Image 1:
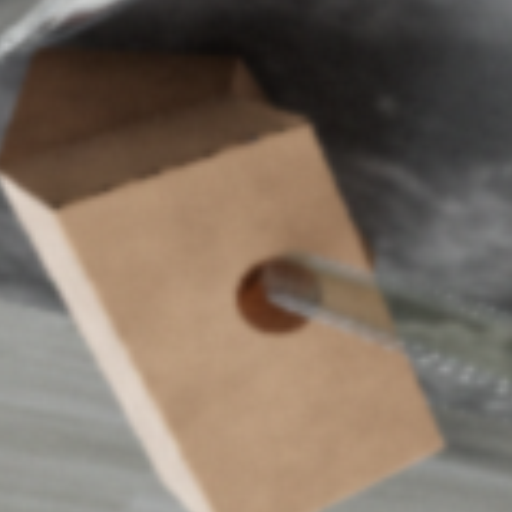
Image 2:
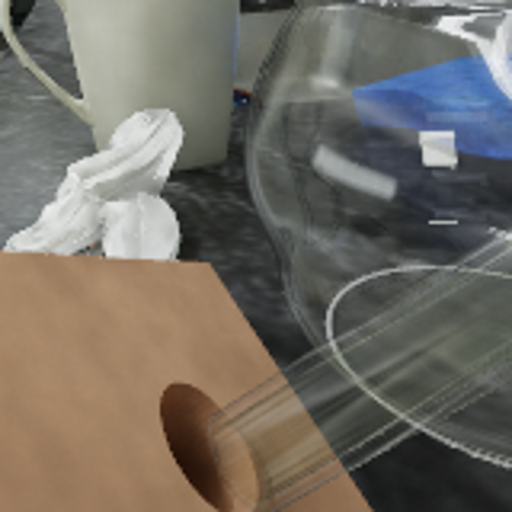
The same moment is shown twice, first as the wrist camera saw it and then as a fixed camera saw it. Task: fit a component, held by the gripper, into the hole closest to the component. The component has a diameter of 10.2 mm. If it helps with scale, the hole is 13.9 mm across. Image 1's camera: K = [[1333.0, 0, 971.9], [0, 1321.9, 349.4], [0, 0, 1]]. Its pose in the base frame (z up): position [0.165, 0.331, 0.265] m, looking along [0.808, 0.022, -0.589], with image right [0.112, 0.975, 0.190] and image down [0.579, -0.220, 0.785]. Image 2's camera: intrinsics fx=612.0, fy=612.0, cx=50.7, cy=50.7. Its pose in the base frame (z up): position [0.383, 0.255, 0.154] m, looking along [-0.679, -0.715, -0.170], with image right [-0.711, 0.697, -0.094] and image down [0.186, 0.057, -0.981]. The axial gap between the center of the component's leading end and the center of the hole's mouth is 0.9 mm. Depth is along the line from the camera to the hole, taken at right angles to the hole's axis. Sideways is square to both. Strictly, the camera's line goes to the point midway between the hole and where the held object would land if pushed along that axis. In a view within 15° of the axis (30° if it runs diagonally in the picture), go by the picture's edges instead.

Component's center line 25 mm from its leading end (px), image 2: (434, 344)
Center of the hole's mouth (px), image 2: (208, 445)
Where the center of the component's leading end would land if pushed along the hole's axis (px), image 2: (234, 467)
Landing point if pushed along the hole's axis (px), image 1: (289, 277)
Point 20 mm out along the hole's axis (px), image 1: (322, 321)
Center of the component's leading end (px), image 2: (239, 463)
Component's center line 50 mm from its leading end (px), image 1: (419, 322)
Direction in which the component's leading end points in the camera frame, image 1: [-0.72, -0.17, 0.67]
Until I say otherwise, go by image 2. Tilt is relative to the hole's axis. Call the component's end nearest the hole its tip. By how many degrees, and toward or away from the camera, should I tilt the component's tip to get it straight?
3 degrees, away from the camera.
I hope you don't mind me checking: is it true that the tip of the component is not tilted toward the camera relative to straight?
No
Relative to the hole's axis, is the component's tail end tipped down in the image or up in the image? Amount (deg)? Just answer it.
Down, 3 deg
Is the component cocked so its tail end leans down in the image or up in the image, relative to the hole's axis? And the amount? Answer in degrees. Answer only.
Down, 3 deg
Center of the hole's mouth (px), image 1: (280, 296)
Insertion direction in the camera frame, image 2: [-0.60, 0.73, 0.34]
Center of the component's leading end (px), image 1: (291, 278)
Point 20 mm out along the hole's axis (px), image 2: (345, 342)
